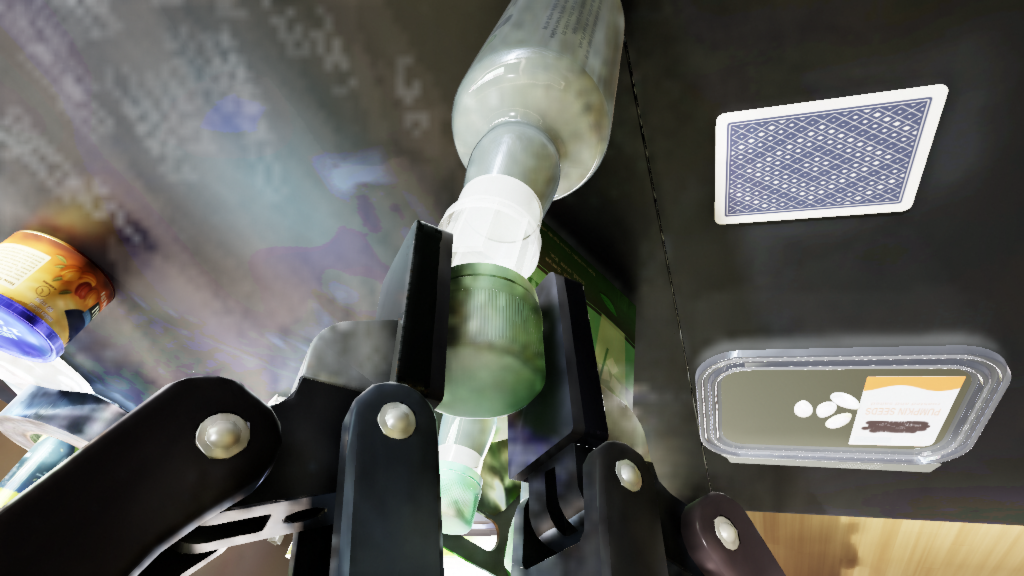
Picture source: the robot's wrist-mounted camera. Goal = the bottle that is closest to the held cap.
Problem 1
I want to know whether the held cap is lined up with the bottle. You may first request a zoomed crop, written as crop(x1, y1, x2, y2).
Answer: crop(350, 160, 600, 410)
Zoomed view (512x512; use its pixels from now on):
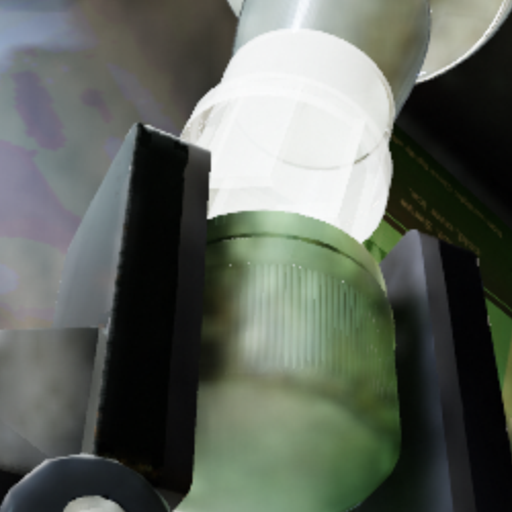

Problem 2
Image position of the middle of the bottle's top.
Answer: (257, 247)

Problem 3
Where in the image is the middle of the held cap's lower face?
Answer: (264, 298)

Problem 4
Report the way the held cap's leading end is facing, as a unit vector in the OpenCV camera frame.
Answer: [-0.03, -0.71, 0.70]

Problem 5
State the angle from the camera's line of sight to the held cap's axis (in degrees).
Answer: 47.2 deg

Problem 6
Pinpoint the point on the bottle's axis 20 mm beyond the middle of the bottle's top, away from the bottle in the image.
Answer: (203, 397)

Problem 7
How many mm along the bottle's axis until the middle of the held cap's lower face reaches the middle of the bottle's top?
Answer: 5.1 mm

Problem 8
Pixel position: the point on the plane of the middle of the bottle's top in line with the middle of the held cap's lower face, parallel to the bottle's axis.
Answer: (276, 263)

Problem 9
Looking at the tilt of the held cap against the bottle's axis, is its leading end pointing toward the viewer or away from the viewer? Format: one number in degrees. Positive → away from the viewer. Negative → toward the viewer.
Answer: 3.7

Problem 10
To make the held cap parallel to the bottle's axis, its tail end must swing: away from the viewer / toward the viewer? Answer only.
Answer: away

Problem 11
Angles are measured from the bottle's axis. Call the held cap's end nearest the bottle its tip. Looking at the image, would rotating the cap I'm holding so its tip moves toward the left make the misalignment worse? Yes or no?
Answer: Yes

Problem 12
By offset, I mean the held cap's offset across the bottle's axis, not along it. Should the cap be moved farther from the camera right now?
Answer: No

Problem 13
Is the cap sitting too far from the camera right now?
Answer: Yes
